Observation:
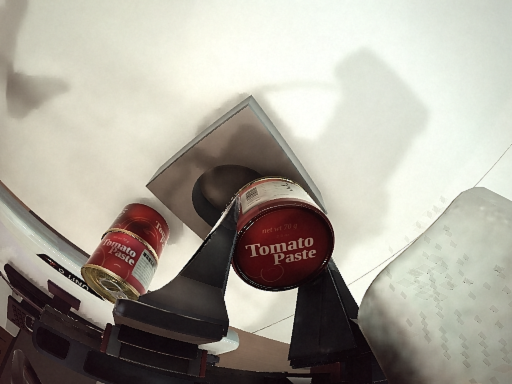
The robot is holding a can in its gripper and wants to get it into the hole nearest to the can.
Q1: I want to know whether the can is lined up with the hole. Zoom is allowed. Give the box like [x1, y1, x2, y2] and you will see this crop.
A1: [160, 100, 410, 350]
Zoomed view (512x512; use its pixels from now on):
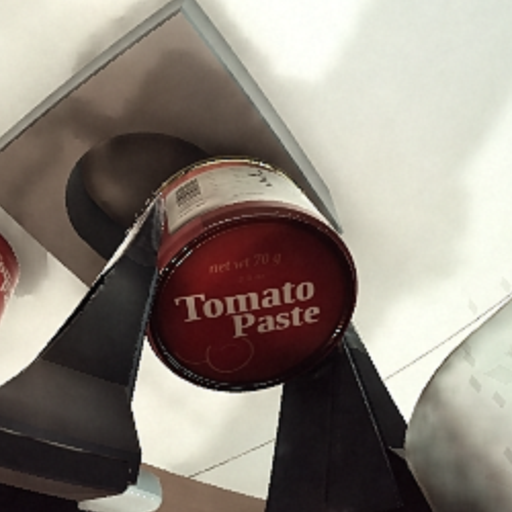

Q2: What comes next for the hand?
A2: Swing the can's back end 7° to the left and 15° further from the camera, pivoting on its leading end. Move the can 24.7 mm to the left and 2.1 mm nearer to the camera. Then push it straight in.

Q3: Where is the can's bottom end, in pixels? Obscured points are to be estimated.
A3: (227, 241)

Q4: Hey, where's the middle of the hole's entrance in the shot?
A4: (149, 210)

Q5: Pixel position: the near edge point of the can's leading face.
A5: (234, 154)

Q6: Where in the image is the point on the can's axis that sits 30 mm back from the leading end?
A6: (247, 293)

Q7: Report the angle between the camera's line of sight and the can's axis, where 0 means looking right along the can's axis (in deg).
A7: 27°

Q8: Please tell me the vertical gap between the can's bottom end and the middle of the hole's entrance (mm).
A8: 9.8 mm

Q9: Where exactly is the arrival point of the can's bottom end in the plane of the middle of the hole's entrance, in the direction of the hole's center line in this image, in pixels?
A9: (227, 222)
